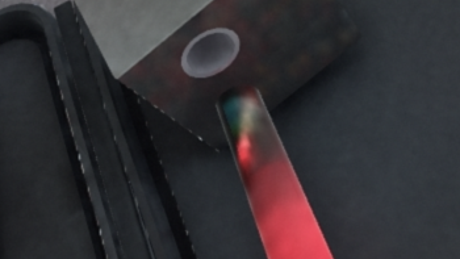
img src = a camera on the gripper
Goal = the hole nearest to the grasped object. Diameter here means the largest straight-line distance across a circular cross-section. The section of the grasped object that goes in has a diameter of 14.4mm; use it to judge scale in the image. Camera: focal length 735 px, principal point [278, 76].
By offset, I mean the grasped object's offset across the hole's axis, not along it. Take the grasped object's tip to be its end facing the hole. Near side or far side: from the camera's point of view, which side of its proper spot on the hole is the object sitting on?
Far side
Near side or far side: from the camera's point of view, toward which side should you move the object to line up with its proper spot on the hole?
Near side
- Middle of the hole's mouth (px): [210, 53]
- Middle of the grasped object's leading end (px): [237, 100]
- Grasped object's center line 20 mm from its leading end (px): [259, 155]
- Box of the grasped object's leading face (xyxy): [216, 84, 259, 115]
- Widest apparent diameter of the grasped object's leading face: 46 px
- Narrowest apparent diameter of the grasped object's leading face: 27 px
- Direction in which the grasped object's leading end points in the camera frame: [-0.33, -0.73, 0.60]
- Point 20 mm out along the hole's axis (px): [241, 99]
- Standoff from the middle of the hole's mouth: 13 mm
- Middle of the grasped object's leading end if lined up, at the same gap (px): [231, 84]
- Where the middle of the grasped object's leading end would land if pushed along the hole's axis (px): [217, 69]
